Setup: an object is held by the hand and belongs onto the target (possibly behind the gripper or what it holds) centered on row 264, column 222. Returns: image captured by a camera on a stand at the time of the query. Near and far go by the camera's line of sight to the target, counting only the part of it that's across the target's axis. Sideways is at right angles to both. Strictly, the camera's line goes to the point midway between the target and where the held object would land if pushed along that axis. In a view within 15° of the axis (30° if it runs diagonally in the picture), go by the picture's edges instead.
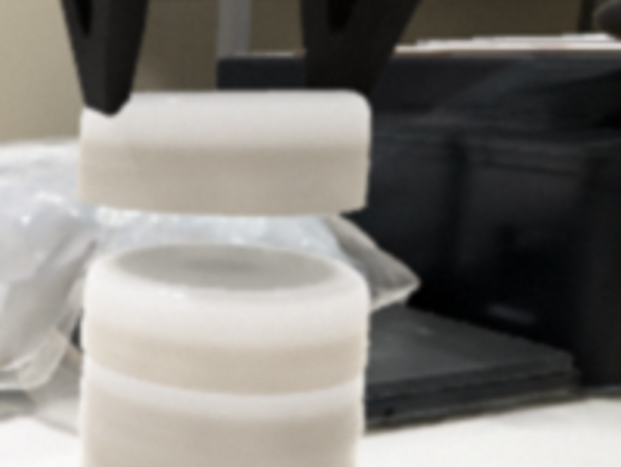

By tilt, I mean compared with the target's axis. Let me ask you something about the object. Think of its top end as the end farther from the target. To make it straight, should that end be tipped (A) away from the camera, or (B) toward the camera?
B

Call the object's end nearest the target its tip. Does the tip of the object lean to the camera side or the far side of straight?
It leans to the camera side, by 3°.

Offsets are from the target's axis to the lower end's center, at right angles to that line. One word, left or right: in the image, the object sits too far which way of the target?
left
